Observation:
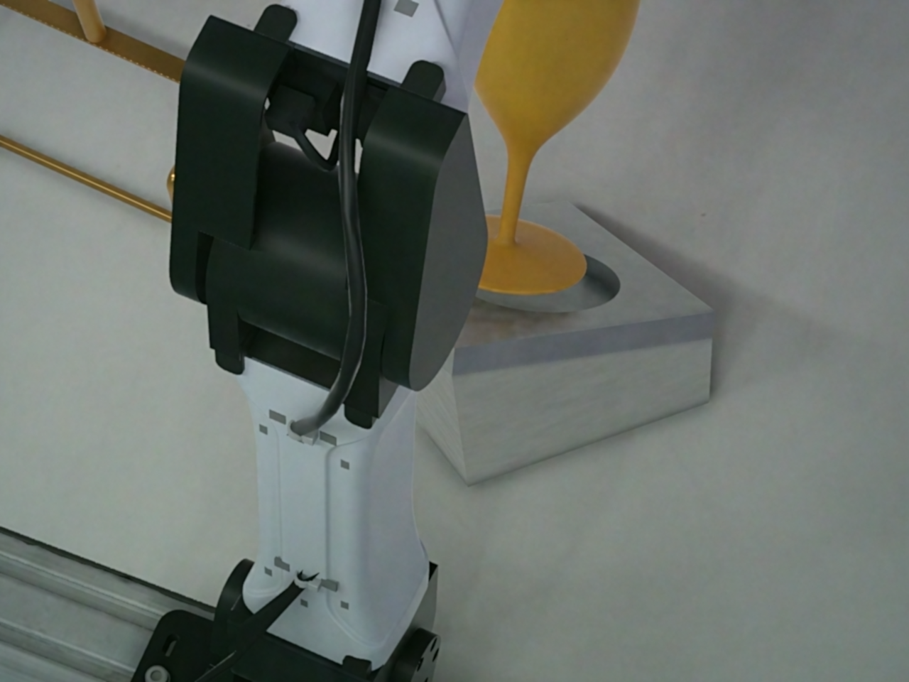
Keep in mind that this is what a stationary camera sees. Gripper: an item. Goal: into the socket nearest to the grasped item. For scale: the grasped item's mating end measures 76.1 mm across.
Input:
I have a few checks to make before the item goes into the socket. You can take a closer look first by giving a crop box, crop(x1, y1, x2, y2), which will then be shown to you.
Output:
crop(270, 0, 710, 440)
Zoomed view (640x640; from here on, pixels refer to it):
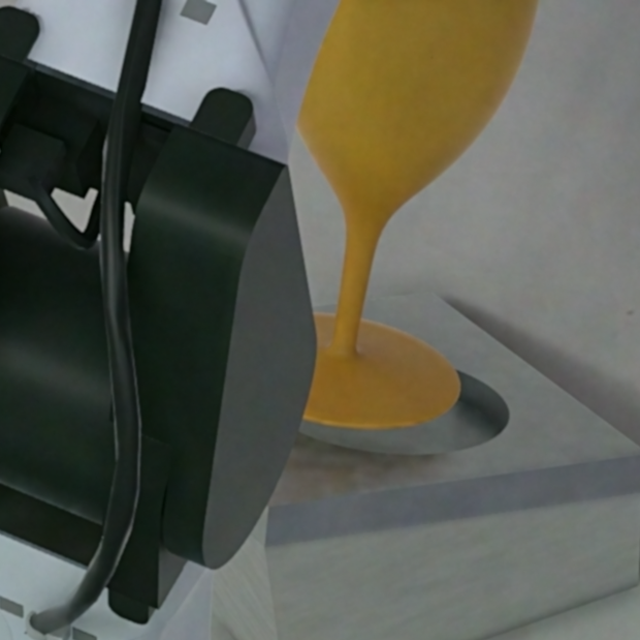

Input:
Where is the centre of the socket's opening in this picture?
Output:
(384,402)

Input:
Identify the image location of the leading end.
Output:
(338,372)

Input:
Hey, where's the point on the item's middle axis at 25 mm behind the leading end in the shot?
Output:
(351,300)

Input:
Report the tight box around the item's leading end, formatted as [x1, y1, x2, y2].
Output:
[217, 317, 459, 430]

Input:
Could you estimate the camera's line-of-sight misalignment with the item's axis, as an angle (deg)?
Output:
64

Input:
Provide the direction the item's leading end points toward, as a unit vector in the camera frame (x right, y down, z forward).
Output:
[-0.14, 0.87, 0.46]

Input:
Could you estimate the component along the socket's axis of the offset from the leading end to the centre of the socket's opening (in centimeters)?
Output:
1.1

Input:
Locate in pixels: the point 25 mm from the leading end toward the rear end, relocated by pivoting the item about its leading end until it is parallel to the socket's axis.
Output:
(346,298)

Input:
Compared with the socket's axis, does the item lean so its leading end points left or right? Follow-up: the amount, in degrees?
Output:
3° left

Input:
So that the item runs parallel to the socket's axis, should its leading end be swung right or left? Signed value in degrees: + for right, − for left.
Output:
3

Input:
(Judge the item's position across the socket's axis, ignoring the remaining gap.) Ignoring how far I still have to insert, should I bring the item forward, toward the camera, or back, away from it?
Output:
I should bring it back.

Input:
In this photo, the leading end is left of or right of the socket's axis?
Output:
left

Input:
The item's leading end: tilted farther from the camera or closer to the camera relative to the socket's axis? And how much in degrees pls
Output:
3° farther
